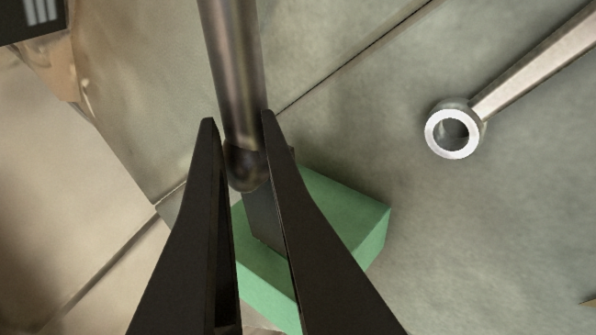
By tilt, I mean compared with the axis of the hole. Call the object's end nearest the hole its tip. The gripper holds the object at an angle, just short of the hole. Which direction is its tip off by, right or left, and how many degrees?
Right, 3 degrees
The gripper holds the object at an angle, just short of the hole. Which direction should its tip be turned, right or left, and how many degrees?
Left, 3 degrees
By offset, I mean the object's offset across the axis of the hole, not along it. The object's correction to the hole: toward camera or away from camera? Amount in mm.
Away from camera, 5.9 mm.
